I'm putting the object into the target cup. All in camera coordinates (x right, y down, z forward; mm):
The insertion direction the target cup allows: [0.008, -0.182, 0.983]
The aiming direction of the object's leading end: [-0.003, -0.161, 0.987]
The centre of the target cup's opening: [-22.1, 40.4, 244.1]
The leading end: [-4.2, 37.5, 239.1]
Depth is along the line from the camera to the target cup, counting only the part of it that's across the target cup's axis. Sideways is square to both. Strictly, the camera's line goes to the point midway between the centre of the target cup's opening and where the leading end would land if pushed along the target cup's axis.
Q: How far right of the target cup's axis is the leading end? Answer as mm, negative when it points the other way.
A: 16.9
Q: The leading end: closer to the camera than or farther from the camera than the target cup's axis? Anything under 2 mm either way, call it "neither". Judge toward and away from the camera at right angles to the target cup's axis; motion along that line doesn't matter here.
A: closer
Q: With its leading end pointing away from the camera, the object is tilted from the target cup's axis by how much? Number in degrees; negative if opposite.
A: 1
